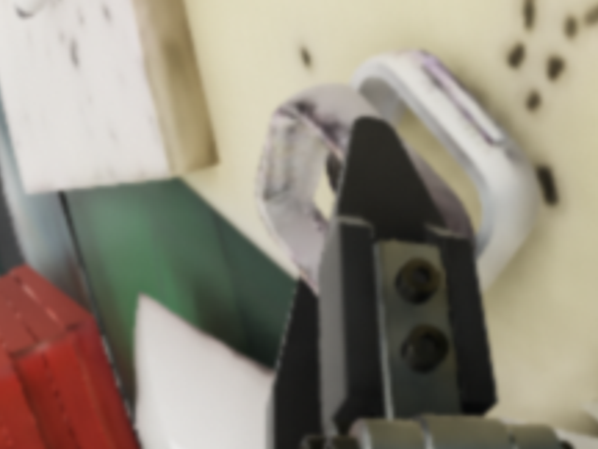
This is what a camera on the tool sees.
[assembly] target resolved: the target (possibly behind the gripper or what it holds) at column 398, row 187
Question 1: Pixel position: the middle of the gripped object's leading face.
(372, 209)
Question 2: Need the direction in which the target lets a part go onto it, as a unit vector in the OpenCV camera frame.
[0.76, -0.30, 0.57]
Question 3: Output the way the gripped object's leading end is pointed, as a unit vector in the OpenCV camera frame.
[0.71, -0.41, 0.58]
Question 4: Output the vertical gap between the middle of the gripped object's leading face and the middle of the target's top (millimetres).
5 mm
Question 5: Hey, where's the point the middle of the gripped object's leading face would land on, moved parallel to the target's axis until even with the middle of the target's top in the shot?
(390, 203)
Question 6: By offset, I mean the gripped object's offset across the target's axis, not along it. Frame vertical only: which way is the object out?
Toward the bottom
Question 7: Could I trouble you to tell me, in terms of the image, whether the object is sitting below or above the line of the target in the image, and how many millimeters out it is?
Below, 3 mm
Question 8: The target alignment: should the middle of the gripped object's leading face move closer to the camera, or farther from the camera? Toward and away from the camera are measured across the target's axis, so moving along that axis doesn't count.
closer
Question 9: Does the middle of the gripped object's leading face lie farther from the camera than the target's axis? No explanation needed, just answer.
yes
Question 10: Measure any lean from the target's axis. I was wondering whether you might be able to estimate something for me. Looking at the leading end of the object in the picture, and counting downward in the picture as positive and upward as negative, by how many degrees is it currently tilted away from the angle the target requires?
-7°
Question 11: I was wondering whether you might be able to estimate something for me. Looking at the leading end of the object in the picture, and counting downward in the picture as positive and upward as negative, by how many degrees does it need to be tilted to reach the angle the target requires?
+7°
